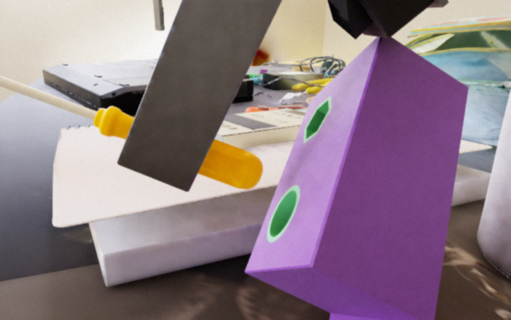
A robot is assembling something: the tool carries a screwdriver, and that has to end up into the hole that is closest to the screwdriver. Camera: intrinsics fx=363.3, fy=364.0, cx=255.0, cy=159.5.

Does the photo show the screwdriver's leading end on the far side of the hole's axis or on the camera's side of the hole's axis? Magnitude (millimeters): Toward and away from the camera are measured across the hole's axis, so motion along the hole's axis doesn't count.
far side, 9.2 mm

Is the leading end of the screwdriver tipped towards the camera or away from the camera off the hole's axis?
away

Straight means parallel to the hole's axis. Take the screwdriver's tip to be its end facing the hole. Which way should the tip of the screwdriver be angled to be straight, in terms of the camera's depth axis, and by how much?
Toward the camera, 2°
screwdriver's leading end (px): [259, 175]
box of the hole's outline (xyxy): [269, 190, 296, 236]
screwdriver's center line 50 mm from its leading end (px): [124, 126]
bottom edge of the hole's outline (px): [271, 236]
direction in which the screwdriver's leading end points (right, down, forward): [0.91, 0.34, 0.22]
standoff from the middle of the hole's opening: 11.5 mm
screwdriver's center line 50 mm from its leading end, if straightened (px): [133, 109]
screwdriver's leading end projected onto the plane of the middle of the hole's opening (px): [286, 190]
